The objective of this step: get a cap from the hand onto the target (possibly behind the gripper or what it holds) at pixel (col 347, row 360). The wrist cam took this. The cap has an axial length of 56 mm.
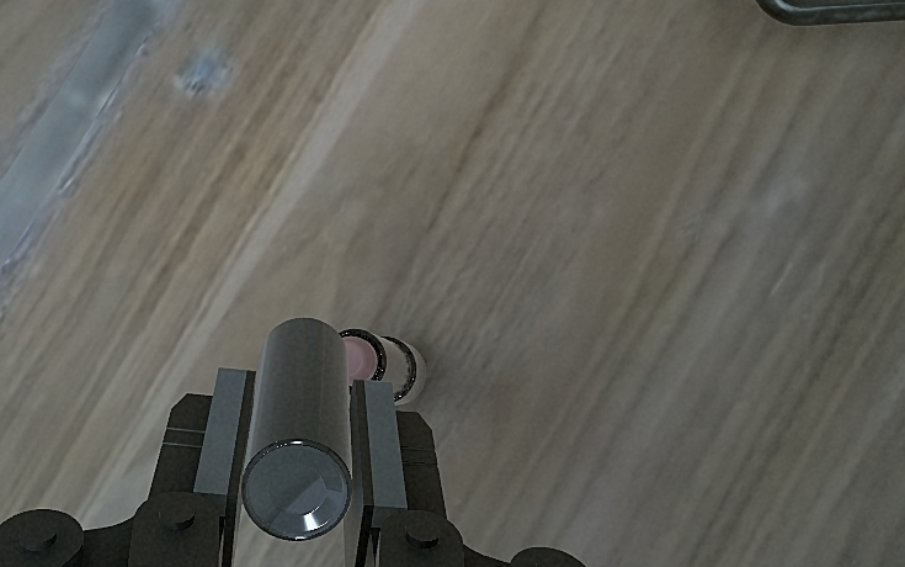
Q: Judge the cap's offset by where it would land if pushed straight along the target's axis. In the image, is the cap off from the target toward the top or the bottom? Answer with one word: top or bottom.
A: bottom

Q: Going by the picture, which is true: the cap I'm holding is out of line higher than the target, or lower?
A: lower

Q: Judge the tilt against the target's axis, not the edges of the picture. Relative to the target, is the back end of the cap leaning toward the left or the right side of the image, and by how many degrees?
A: Toward the right side, 12 degrees

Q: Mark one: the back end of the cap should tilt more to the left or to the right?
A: left

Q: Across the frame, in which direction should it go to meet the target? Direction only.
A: right

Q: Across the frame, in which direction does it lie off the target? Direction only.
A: left

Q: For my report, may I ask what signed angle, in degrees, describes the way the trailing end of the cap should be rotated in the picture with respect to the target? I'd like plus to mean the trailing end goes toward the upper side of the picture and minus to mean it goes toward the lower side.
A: +25°

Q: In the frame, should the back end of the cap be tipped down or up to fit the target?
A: up
